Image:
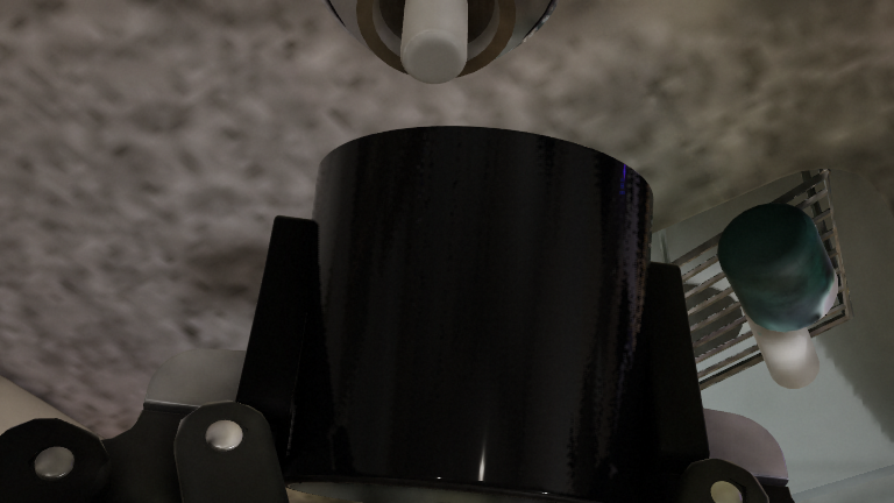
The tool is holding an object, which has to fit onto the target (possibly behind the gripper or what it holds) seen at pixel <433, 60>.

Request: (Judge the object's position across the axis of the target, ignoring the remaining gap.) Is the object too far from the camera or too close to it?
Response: Too close to the camera, by 0.7 mm.
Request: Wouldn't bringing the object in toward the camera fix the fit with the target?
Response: No
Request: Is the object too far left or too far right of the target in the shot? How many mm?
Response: Right, 9.1 mm
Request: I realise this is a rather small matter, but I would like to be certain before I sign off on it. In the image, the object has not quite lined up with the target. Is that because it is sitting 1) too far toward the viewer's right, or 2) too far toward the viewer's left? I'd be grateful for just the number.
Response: 1
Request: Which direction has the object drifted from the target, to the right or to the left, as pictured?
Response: It has drifted to the right.
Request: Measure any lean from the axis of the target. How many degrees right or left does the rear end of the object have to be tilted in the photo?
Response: 3.5° right.
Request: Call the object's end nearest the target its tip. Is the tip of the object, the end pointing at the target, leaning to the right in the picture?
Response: Yes
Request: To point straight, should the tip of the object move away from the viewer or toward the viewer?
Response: away
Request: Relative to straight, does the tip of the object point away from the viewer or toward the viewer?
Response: toward
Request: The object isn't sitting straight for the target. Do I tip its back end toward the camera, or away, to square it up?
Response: Toward
